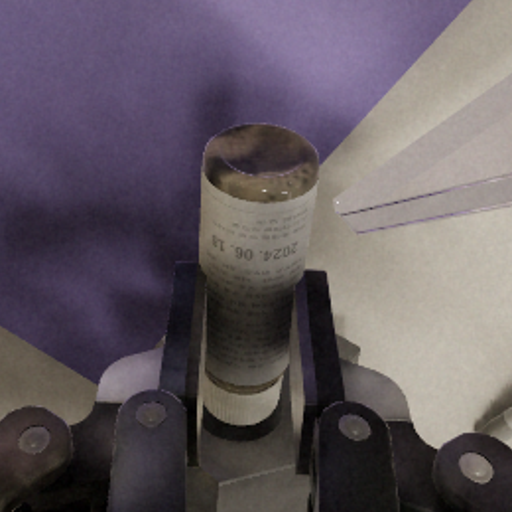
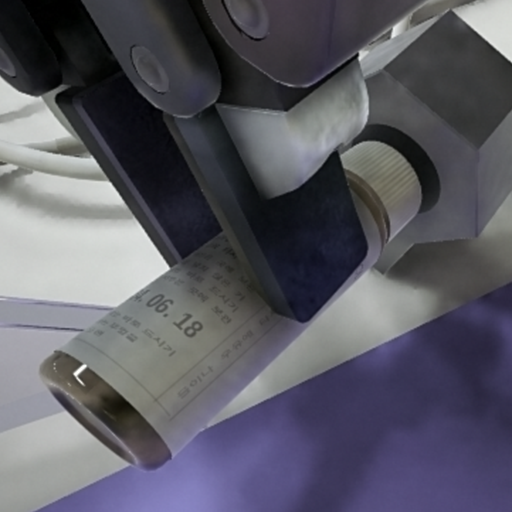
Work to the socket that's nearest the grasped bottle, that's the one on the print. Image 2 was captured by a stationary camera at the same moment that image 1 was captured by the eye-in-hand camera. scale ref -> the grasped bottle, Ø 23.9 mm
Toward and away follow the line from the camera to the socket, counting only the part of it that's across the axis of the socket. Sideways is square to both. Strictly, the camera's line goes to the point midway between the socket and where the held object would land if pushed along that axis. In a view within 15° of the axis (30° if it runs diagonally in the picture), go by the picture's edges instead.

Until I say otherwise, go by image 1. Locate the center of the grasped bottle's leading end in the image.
(239, 391)
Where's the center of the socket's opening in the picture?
(237, 403)
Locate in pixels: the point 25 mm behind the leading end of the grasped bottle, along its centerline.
(245, 328)
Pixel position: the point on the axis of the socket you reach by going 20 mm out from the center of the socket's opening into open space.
(241, 346)
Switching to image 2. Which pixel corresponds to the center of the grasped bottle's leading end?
(385, 181)
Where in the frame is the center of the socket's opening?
(395, 171)
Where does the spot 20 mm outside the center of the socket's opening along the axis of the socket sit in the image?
(346, 223)
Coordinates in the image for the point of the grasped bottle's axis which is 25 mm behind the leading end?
(316, 239)
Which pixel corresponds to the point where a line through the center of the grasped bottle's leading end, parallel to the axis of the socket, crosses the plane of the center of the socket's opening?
(394, 172)
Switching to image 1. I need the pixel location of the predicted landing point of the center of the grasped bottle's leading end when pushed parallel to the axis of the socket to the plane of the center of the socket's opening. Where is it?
(238, 402)
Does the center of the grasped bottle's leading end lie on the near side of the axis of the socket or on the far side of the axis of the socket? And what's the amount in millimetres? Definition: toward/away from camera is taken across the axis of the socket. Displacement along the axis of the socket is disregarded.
far side, 0.4 mm
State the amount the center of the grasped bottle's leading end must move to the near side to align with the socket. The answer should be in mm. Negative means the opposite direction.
0.4
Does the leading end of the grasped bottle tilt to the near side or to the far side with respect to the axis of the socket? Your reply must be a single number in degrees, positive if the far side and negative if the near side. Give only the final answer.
7
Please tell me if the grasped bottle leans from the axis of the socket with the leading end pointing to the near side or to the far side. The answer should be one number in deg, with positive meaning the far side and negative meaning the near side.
7
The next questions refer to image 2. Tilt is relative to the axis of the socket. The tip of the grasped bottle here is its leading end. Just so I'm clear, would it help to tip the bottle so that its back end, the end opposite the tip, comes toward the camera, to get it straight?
No
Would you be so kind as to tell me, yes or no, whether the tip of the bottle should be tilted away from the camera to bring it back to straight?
No
